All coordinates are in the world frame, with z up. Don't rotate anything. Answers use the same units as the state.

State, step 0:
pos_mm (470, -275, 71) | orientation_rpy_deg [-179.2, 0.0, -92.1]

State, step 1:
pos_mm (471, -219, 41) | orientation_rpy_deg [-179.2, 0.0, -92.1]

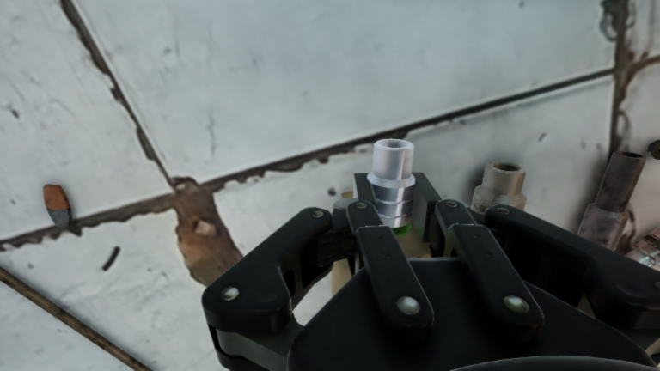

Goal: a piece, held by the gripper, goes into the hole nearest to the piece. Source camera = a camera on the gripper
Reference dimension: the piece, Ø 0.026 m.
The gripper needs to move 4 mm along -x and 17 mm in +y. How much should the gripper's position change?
(-4, 17, 0)

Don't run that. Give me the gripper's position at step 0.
(470, -275, 71)

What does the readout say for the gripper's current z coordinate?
41 mm
